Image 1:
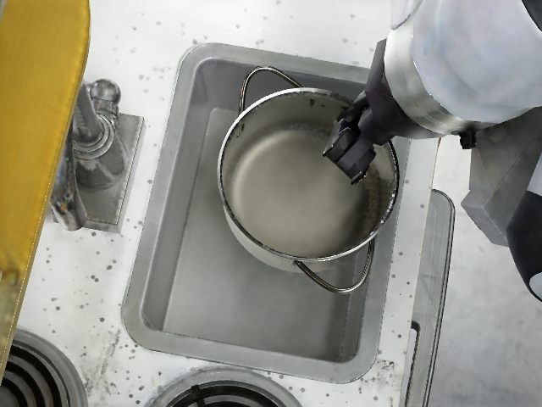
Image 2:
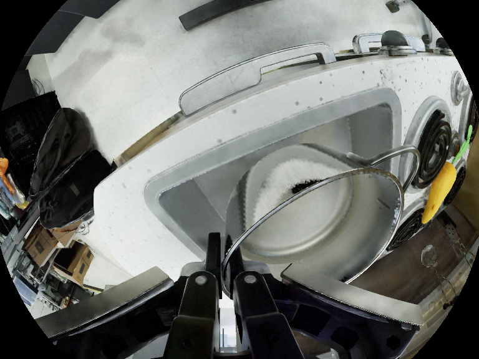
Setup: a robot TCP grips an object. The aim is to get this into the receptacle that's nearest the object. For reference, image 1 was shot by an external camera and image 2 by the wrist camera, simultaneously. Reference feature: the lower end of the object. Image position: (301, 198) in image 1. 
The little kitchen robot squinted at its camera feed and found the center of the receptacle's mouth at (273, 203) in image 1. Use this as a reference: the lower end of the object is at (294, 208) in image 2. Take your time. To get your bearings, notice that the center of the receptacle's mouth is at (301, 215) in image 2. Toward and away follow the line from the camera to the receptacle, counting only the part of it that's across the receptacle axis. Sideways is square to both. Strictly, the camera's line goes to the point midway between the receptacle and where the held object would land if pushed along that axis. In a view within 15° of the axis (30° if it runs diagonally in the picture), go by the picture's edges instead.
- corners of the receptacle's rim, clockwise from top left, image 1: (200, 54), (399, 88), (354, 366), (138, 326)
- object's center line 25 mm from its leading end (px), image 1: (304, 188)
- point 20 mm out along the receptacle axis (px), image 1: (274, 193)
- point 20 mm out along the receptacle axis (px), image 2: (308, 230)
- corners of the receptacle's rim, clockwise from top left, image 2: (151, 197), (391, 100), (381, 218), (231, 275)
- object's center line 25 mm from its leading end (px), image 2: (306, 227)
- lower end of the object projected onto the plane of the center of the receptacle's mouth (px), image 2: (292, 203)
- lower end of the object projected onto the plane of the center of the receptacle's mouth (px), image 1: (300, 202)
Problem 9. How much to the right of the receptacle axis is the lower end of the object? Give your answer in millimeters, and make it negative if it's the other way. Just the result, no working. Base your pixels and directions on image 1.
+20.1
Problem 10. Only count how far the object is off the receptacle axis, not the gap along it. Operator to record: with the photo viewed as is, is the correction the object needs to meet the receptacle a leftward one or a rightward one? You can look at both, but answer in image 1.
Leftward
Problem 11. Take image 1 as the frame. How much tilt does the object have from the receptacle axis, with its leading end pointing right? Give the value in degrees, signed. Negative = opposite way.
-2.9
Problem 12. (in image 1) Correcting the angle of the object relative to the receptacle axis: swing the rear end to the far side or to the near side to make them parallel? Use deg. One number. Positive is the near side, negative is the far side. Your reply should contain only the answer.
-4.8
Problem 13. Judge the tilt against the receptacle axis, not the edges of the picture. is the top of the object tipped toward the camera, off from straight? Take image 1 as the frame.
yes
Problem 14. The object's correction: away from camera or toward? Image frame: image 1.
Toward the camera.
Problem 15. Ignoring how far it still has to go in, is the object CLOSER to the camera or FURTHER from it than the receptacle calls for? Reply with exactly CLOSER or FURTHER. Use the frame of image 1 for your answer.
FURTHER
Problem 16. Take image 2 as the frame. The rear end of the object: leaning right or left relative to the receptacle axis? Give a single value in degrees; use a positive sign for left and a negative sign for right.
-4.7
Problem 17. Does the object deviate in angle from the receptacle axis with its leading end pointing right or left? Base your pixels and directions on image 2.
left
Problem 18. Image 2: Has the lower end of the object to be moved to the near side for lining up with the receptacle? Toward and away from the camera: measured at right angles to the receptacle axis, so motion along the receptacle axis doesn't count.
no
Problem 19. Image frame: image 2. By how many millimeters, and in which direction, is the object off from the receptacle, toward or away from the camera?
20.1 mm toward the camera
